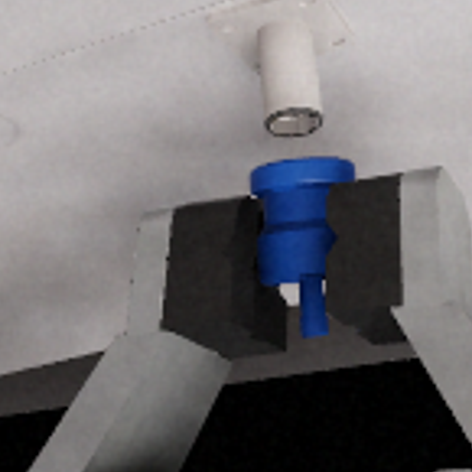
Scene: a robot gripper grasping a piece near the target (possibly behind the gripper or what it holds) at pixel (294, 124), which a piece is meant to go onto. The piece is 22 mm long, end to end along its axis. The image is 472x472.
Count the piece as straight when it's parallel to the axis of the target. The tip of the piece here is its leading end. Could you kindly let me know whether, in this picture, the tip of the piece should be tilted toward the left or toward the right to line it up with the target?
The tip should be tilted toward the left.
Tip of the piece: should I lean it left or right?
Left.
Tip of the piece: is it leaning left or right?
Right.
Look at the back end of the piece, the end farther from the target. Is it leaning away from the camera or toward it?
Away
